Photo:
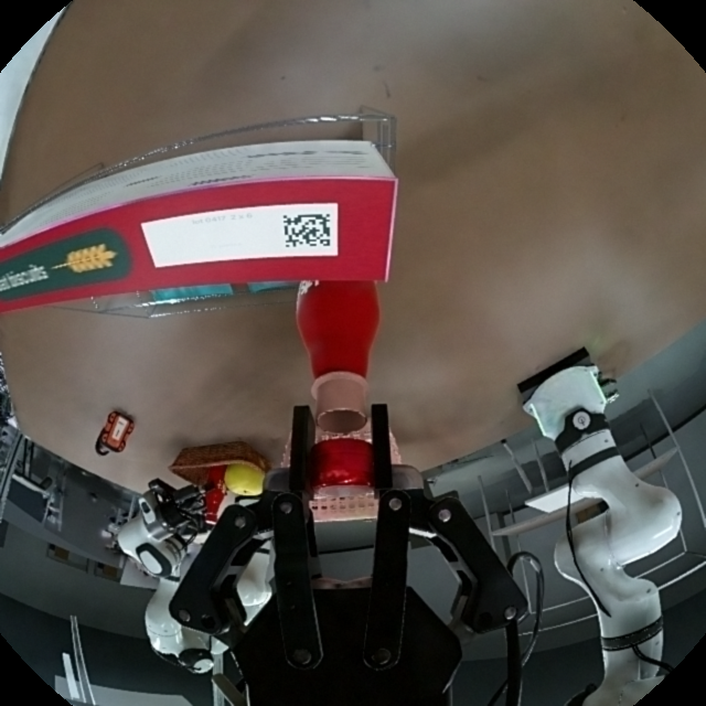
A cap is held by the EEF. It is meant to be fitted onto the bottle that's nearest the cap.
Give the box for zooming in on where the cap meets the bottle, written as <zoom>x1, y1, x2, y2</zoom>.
<zoom>280, 400, 400, 520</zoom>
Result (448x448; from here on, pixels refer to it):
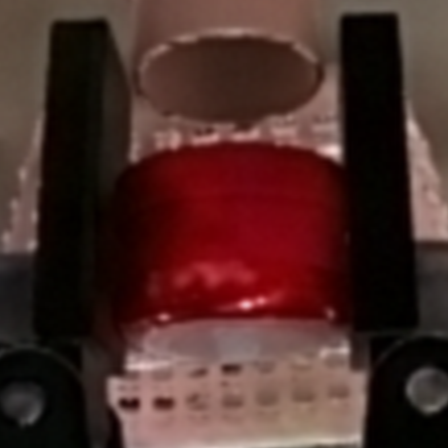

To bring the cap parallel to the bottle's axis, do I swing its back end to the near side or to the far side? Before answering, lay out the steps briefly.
If it were straight, the cap would be seen about 65° from end-on
It's seen about 69° from end-on
Its back end leans 69 - 65 = 4° to the far side, so its leading end points to the near side
Answer: near side

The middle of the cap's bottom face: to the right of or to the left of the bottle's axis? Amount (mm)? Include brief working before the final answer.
Leading end at [232, 186], bottle at [228, 83]
Gap along the axis ≈ 12.8 mm
Pushed straight on, it lands at [229, 92]
Its miss has a component of 1.1 px right
Scale that way ≈ 8.12 px/mm
Offset = 1.1 / 8.12 = 0.1 mm
Answer: right, 0.1 mm

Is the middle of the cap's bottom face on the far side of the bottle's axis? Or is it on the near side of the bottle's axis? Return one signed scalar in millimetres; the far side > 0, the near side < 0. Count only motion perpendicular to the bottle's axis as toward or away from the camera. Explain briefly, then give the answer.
Leading end at [232, 186], bottle at [228, 83]
Gap along the axis ≈ 12.8 mm
Pushed straight on, it lands at [229, 92]
Its miss has a component of 9.0 px to the far side
Scale that way ≈ 4.02 px/mm
Offset = 9.0 / 4.02 = 2.2 mm
Answer: +2.2
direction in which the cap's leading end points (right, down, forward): [-0.05, -0.78, 0.62]
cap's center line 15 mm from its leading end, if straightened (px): [235, 305]
